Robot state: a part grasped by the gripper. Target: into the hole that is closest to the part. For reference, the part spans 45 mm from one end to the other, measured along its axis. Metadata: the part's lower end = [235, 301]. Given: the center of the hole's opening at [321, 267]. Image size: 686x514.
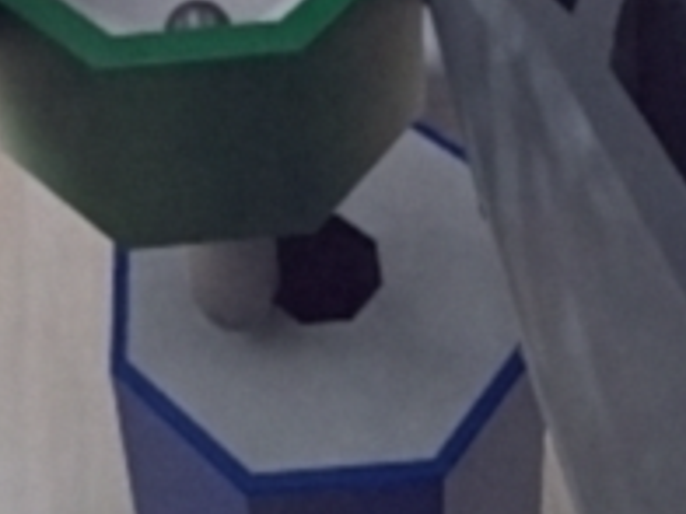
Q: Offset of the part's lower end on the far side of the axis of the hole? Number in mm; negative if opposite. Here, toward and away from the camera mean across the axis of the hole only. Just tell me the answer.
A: -3

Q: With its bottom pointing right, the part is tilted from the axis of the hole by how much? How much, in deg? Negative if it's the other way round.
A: +0.2

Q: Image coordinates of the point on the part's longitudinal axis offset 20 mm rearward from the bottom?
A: [217, 136]

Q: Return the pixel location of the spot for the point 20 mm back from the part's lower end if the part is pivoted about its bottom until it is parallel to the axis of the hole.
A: [217, 134]

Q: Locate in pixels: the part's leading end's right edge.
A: [274, 297]

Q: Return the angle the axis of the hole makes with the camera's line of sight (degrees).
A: 35.6

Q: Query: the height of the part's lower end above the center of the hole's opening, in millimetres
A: 1

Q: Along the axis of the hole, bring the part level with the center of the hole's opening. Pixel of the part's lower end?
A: [236, 311]

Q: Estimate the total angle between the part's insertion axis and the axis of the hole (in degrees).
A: 0.7
